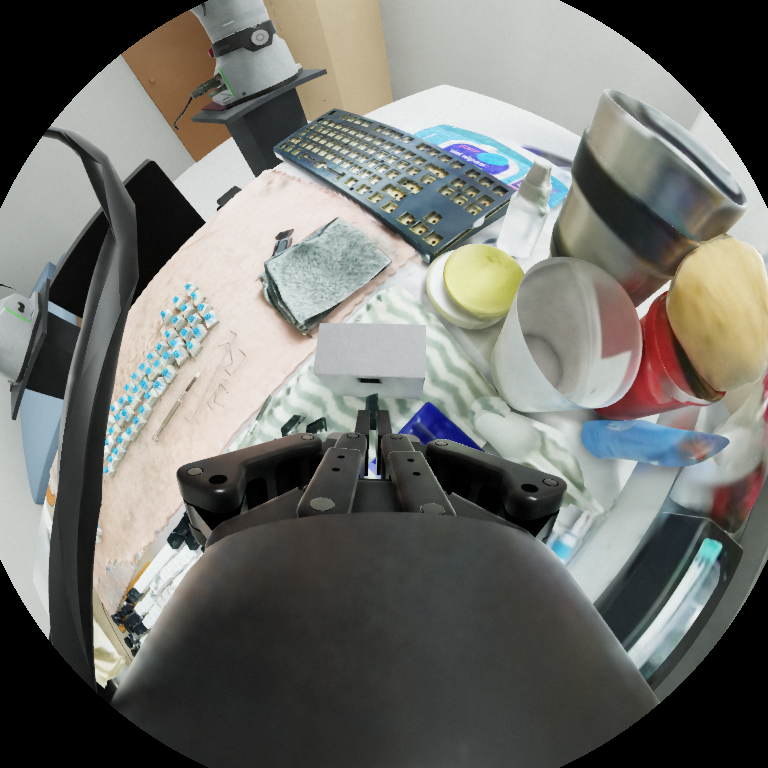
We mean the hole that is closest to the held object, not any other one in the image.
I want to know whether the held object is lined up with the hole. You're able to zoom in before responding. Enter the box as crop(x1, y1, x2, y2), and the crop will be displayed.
crop(320, 360, 420, 460)
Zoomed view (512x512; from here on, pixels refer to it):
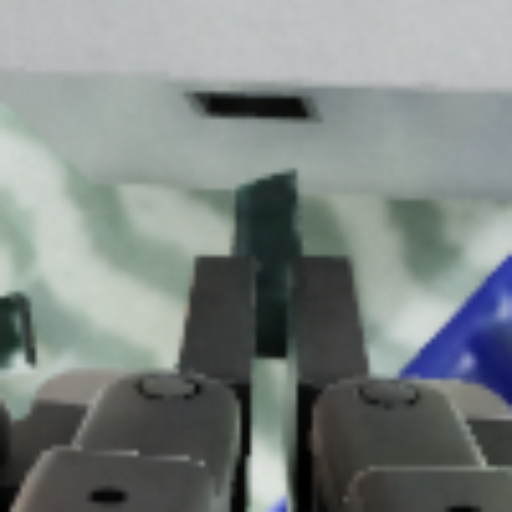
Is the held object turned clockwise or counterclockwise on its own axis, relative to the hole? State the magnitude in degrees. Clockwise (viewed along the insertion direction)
Can't tell exactly from this view: somewhere between 14 degrees clockwise and 19 degrees counterclockwise. I'd look again from closer, or from another side.
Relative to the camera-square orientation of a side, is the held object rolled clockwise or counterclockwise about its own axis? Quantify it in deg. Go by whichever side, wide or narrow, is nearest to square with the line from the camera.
Unclear from this view: somewhere between 6 degrees clockwise and 27 degrees counterclockwise. A closer look or another angle would help.
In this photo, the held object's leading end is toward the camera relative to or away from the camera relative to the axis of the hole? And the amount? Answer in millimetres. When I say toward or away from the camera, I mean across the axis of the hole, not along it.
Unclear from this view: somewhere between 4 mm toward and 7 mm away. A closer look or another angle would help.
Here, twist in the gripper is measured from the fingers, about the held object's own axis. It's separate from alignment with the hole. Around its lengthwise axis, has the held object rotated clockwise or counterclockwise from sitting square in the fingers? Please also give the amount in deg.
Unclear from this view: probably between 10 degrees clockwise and 22 degrees counterclockwise. I'd look again from closer, or from another side.
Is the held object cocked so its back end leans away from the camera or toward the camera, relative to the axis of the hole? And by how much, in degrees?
14 degrees toward
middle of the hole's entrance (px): (252, 106)
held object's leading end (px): (279, 179)
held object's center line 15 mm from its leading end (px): (269, 302)
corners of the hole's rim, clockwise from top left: (192, 93), (302, 97), (310, 119), (206, 115)
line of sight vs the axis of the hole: 76 degrees
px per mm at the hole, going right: 8.7
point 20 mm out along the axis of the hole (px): (240, 278)
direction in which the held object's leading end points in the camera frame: [0.06, -0.89, 0.46]
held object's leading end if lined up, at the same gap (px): (247, 177)
